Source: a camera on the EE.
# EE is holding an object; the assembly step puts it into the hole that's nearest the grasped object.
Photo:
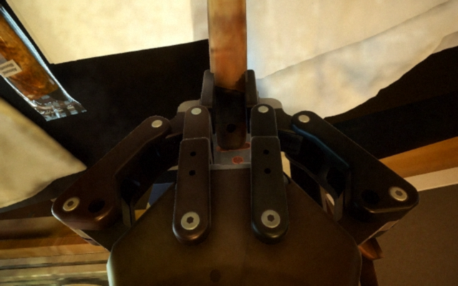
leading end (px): (231, 147)
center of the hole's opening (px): (234, 146)
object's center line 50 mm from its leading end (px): (229, 87)
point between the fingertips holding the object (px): (229, 84)
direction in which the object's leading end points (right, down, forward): [0.04, 0.78, 0.62]
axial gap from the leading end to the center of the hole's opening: 1 mm
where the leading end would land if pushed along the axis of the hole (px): (231, 148)
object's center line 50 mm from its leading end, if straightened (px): (229, 88)
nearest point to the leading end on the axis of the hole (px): (234, 145)
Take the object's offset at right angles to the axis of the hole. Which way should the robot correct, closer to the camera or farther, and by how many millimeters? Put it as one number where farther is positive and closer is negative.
+2 mm
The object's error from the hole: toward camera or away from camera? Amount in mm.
Toward camera, 2 mm.
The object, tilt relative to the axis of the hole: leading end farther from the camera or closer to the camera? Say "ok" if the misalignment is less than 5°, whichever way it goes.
ok
